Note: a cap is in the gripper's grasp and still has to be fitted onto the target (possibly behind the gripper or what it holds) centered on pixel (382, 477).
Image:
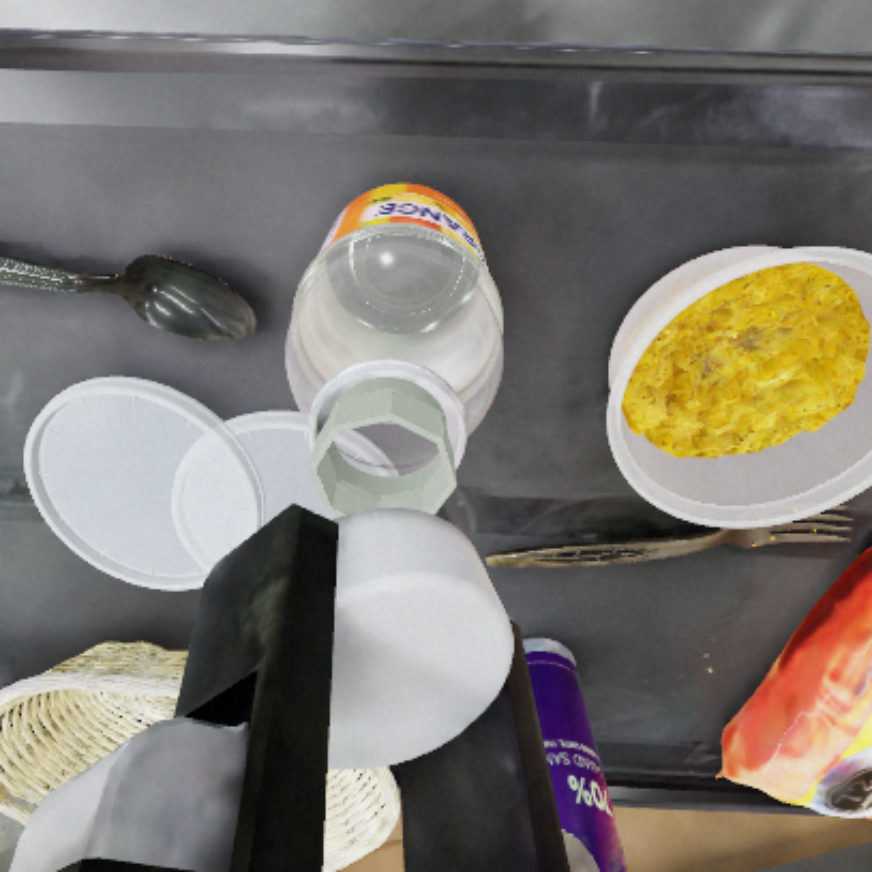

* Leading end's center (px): (371, 603)
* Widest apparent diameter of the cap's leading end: 237 px
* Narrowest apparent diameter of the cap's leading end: 172 px
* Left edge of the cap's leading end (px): (250, 617)
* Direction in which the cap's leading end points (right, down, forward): [-0.24, -0.40, 0.89]
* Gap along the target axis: 32.1 mm
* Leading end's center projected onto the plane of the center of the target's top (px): (382, 470)
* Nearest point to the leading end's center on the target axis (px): (370, 611)
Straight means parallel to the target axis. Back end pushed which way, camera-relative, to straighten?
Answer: Away from the camera.
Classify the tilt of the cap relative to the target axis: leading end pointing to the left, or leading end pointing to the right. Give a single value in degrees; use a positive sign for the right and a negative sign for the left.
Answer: -16
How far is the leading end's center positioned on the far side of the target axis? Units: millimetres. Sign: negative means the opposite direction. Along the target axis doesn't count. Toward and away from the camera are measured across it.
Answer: -1.7
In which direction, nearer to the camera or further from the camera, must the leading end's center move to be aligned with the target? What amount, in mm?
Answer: Further, 1.7 mm
